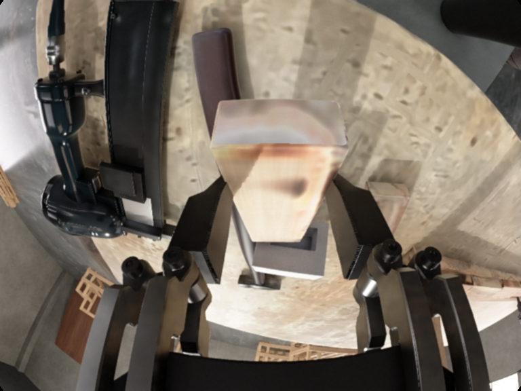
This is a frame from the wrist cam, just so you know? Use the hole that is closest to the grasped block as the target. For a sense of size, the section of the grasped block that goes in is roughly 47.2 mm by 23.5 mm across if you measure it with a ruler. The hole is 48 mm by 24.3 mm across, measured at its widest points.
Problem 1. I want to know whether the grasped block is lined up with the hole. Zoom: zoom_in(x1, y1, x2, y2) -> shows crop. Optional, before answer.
zoom_in(160, 110, 360, 310)
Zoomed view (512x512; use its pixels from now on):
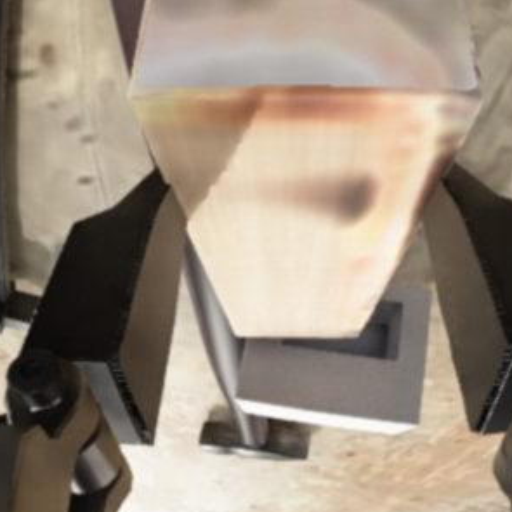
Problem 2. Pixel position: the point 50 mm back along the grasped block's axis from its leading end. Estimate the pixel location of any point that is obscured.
(298, 269)
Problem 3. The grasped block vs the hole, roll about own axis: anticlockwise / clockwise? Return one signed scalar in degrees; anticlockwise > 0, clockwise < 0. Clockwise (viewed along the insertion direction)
9
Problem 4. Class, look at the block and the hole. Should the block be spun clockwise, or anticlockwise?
clockwise
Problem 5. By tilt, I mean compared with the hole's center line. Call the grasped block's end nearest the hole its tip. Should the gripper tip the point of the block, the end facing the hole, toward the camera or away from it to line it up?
Toward the camera
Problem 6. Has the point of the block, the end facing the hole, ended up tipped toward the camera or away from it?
Away from it
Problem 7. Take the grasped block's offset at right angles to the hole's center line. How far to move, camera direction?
1.2 mm toward the camera.
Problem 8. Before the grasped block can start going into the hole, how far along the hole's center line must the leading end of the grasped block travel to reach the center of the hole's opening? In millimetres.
Hard to tell at this size: roughly 0 to 17 mm. A closer look would help.
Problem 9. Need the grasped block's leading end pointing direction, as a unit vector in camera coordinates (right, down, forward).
[0.06, 0.39, 0.92]
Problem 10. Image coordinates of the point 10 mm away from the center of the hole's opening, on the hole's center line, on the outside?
(344, 316)
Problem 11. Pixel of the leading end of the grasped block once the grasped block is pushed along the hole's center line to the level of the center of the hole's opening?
(296, 312)
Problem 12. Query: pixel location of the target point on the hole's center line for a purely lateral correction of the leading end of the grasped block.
(343, 319)
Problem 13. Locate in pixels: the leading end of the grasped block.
(297, 308)
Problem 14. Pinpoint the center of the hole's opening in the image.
(341, 323)
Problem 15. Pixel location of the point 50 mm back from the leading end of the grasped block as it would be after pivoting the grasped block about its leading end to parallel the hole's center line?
(298, 263)
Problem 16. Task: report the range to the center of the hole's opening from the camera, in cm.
22.7 cm
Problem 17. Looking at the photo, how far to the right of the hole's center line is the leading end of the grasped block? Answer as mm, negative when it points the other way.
-18.4
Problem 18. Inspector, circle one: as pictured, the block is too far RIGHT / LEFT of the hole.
Left
